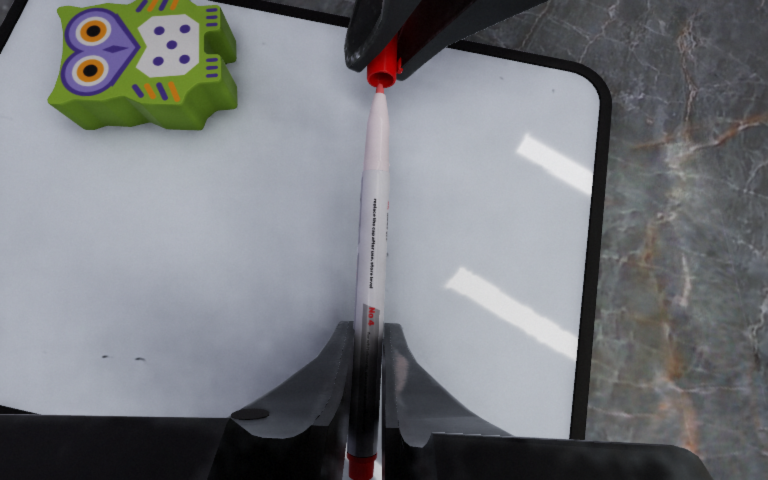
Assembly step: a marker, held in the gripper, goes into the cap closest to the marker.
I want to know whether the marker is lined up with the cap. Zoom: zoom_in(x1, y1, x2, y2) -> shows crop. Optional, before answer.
zoom_in(310, 40, 420, 150)
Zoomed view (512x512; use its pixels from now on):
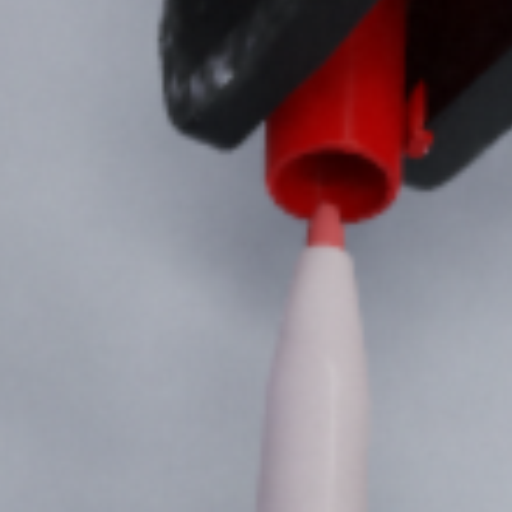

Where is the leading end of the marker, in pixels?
(327, 204)

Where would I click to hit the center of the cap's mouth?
(332, 186)

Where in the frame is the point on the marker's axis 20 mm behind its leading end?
(315, 456)

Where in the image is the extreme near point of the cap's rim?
(333, 149)

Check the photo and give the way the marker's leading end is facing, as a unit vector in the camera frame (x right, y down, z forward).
[0.05, -0.99, 0.10]

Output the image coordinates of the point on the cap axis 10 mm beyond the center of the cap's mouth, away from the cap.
(329, 302)

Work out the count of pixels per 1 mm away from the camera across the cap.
8.0

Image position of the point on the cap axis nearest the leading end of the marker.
(332, 204)

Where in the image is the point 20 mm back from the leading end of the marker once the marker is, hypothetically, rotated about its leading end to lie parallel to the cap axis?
(320, 442)

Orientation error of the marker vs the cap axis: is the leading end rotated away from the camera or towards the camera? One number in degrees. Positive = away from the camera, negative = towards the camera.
-7.5

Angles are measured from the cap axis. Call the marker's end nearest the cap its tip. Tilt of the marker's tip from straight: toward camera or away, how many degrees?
Toward, 7.5°

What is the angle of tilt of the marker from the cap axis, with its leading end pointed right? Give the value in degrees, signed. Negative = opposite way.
1.1

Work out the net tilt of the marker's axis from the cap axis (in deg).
7.6°
